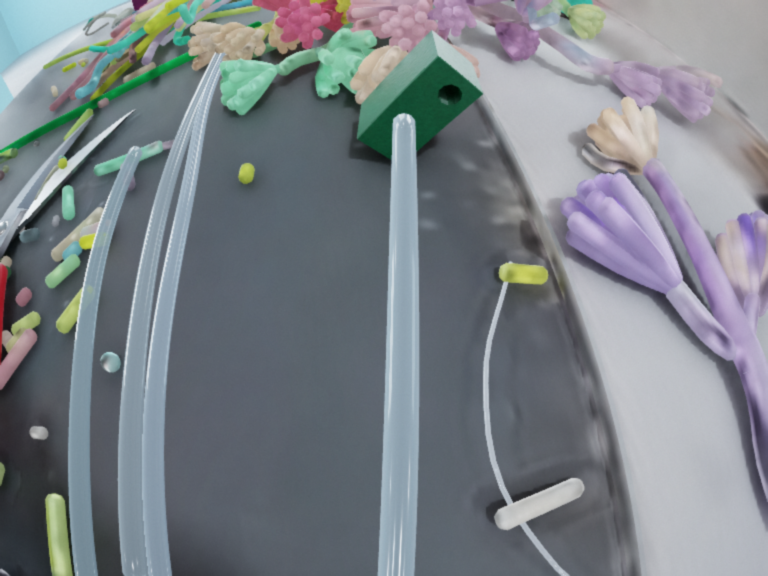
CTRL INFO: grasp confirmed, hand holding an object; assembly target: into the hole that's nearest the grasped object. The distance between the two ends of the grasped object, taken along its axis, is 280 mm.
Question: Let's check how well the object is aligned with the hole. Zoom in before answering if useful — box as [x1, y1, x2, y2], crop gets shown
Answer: [310, 30, 510, 230]
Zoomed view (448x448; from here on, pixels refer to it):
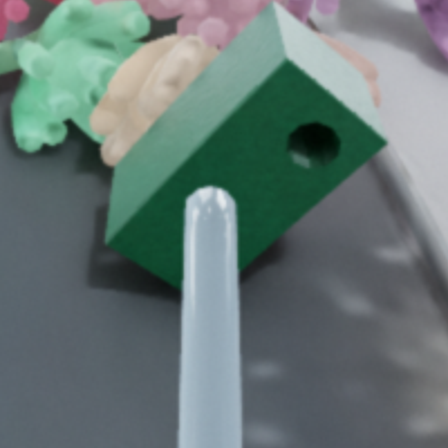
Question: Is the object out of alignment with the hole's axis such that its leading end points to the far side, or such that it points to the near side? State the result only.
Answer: Near side
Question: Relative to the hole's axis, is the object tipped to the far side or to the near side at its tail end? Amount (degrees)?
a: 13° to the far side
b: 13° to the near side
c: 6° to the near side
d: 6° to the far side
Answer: d
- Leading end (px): (210, 197)
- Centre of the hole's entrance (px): (313, 145)
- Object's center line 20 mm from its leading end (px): (210, 297)
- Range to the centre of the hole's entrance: 13.4 cm
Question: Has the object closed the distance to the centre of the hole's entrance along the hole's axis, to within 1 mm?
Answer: No
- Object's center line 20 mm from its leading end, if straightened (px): (213, 285)
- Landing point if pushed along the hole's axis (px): (208, 151)
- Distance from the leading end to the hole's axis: 15.5 mm
